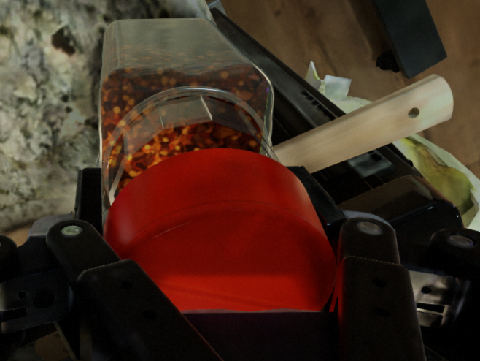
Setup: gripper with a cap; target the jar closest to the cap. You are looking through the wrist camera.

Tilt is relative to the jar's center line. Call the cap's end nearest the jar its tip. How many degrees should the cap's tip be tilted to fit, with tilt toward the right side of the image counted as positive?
-4°
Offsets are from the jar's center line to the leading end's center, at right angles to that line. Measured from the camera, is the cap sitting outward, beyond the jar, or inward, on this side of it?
Outward
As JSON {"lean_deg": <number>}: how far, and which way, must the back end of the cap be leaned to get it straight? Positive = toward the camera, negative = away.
{"lean_deg": 11}
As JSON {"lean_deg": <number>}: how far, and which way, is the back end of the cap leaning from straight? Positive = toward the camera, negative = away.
{"lean_deg": -11}
